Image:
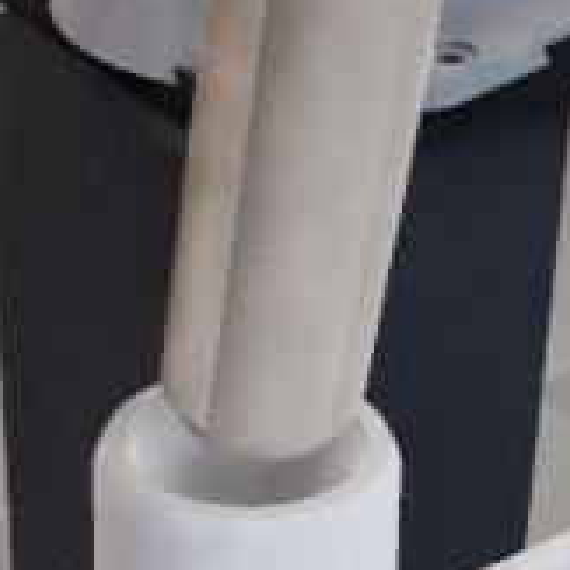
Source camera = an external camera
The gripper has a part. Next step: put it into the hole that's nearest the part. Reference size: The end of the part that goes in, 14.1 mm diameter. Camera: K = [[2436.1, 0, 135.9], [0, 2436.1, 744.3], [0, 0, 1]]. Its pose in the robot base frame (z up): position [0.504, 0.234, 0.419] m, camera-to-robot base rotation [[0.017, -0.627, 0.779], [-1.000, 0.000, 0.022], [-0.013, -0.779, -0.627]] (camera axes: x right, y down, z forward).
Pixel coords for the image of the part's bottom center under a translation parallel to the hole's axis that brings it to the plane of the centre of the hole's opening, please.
(251, 445)
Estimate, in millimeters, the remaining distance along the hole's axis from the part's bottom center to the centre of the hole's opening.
2.2 mm
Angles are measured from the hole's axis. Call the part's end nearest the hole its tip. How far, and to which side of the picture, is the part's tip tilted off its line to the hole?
6° to the left
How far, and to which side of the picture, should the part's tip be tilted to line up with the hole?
6° to the right
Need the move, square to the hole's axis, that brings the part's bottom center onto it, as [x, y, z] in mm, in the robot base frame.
[0.7, 0.3, 0.0]
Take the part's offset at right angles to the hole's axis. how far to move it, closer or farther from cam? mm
farther, 0.7 mm
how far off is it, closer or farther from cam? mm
closer, 0.7 mm
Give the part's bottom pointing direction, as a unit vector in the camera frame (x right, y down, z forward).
[-0.09, 0.76, 0.65]
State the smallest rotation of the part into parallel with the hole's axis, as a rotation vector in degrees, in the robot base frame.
[-6, 2, 0]
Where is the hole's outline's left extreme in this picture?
(130, 438)
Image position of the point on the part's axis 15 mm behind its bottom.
(282, 207)
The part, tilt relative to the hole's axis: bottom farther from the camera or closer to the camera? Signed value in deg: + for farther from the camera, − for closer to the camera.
1
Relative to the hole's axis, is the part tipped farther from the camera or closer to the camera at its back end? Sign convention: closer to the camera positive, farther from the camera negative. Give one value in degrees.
1
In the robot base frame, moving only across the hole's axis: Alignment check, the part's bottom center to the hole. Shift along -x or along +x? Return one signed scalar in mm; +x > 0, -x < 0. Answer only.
0.7
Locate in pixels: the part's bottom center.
(252, 415)
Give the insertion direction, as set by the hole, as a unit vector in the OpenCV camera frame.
[0.01, 0.78, 0.63]
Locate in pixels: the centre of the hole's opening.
(247, 439)
